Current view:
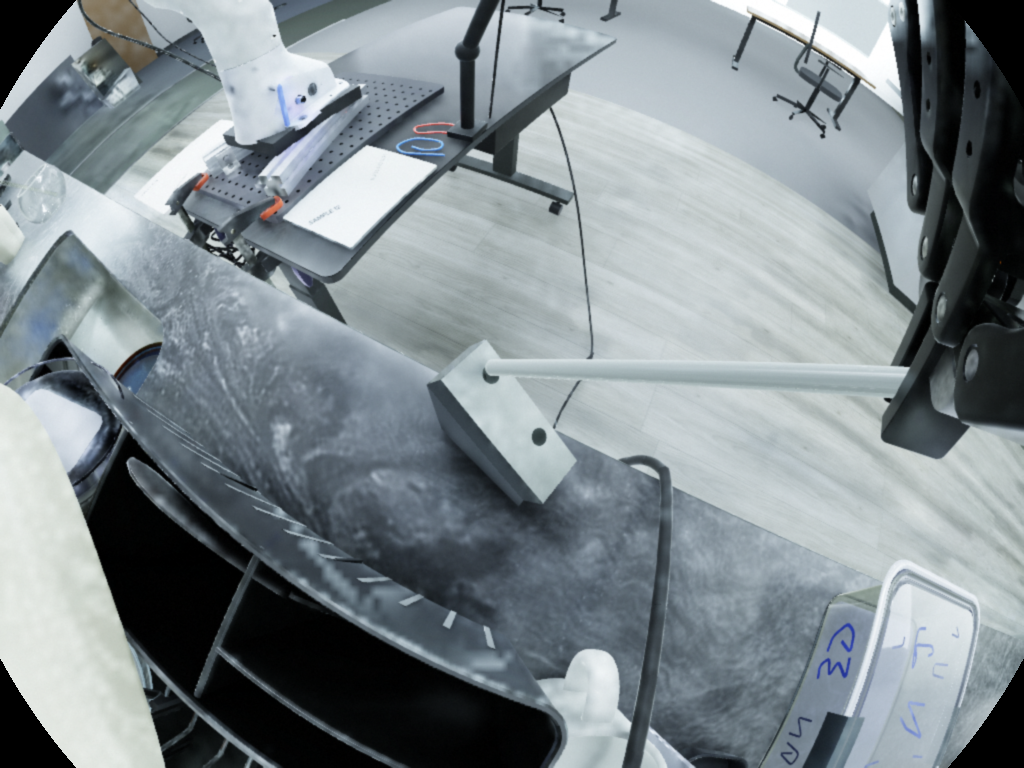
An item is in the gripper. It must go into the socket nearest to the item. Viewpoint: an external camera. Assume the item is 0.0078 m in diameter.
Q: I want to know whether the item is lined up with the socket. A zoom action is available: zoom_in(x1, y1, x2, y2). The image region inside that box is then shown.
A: zoom_in(450, 330, 550, 430)
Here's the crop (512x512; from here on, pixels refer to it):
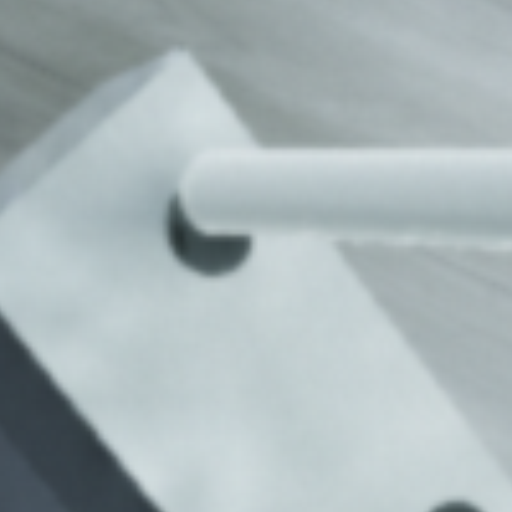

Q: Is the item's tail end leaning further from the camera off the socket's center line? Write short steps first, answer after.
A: Leading end at [214, 192]
30 mm back along its center line: [436, 197]
If it were straight, that would be at [394, 135]
The difference has a component of 27.4 px further from the camera
At about 10.03 px/mm, that's 27.4 / 10.03 = 2.7 mm
Its tail end leans asin(2.7 / 30) = 5° that way, so its leading end points nearer to the camera
Answer: yes

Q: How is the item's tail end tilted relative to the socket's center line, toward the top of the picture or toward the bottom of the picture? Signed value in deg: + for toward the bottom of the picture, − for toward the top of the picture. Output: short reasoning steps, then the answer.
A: Leading end at [214, 192]
30 mm back along its center line: [436, 197]
If it were straight, that would be at [394, 135]
The difference has a component of 71.6 px toward the bottom of the picture
At about 12.38 px/mm, that's 71.6 / 12.38 = 5.8 mm
Its tail end leans asin(5.8 / 30) = 11° that way, so its leading end points toward the top of the picture
Answer: 11
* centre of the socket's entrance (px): [210, 227]
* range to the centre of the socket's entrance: 19.5 cm
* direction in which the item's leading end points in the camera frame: [-0.64, -0.05, 0.77]
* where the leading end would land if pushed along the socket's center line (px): [190, 199]
